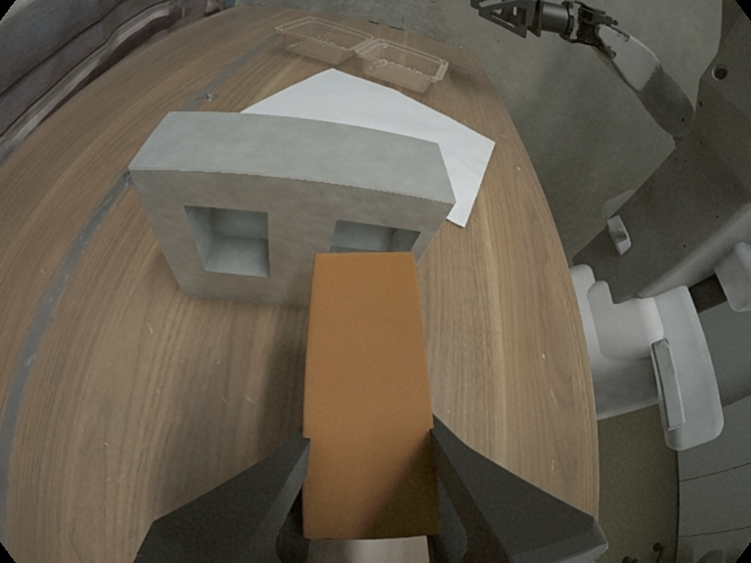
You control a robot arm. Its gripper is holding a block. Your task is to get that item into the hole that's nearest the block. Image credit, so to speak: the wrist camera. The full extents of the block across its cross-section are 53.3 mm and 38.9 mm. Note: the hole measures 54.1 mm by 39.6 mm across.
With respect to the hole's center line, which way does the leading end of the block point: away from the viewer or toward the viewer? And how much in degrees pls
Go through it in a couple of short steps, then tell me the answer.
If it were straight, the block would be seen about 60° from end-on
It's seen about 57° from end-on
Its rear end leans 60 - 57 = 3° toward the viewer, so its leading end points away from the viewer
Answer: 3° away
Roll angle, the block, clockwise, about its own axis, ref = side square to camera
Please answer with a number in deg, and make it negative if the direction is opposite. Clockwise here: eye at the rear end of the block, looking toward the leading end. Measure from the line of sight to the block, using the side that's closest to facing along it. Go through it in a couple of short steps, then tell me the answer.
Across its leading end, its midline runs from [322, 289] to [407, 287]
Square to the camera, that would run from [322, 289] to [407, 287]
So it's rolled about 0°
Answer: 0
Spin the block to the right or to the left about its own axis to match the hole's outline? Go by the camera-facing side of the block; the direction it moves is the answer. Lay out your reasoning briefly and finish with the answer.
Across its leading end, its midline runs from [322, 289] to [407, 287]
Matched to the hole, that would run from [322, 283] to [405, 292]
So it's rolled about 14° to the left
Answer: Right
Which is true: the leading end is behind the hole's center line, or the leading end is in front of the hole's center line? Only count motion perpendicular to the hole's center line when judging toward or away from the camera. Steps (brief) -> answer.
Leading end at [364, 288], hole at [366, 259]
Gap along the axis ≈ 22.2 mm
Pushed straight in, it lands at [363, 248]
Its miss has a component of 10.5 px toward the viewer
Scale that way ≈ 1.17 px/mm
Offset = 10.5 / 1.17 = 9.0 mm
Answer: In front
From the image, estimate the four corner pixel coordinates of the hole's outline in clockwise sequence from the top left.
[336, 219], [421, 231], [388, 288], [322, 282]
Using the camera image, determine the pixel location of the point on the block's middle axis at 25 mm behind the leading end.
[366, 338]
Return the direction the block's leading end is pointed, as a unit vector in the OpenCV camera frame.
[-0.04, -0.83, 0.56]
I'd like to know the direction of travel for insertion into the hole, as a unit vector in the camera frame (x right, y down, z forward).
[-0.04, -0.86, 0.52]
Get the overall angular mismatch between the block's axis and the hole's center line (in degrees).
3
